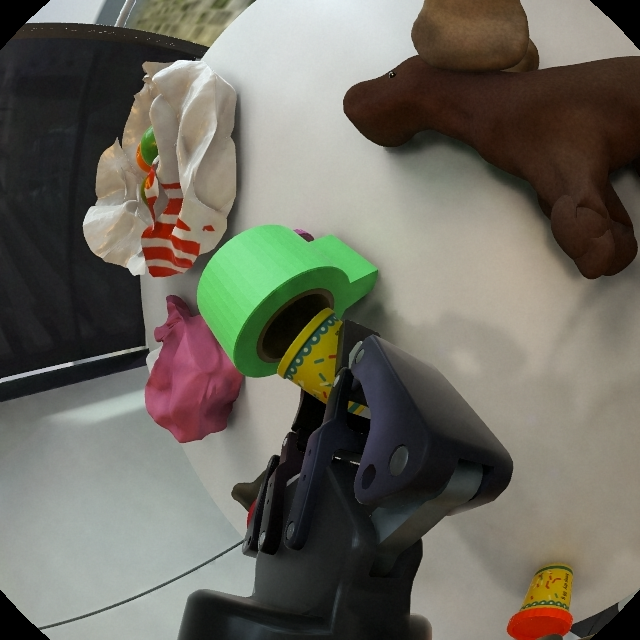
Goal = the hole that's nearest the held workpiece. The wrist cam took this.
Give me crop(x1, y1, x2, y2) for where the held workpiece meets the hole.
crop(220, 270, 350, 400)
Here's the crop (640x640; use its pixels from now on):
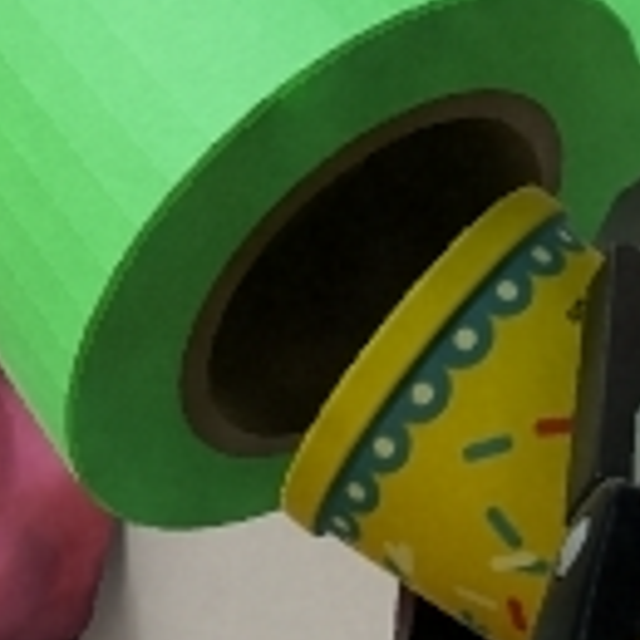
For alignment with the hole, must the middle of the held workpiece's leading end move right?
yes
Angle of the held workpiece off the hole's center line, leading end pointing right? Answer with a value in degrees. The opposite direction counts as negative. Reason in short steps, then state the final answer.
Leading end at [411, 350]
20 mm back along its center line: [552, 459]
If it were straight, that would be at [525, 475]
The difference has a component of 29.9 px right
At about 9.17 px/mm, that's 29.9 / 9.17 = 3.3 mm
Its back end leans asin(3.3 / 20) = 9° that way, so its leading end points left
=> -9
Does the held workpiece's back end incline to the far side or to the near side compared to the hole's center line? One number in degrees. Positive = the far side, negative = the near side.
16
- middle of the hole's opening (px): [382, 286]
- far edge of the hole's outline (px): [440, 352]
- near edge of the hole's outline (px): [306, 200]
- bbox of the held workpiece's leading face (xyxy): [277, 183, 537, 511]
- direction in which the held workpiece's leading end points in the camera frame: [-0.79, -0.60, 0.17]
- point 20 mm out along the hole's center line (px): [491, 404]
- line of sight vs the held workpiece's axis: 80°
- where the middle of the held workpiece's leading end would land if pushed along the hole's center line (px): [366, 301]
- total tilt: 18°
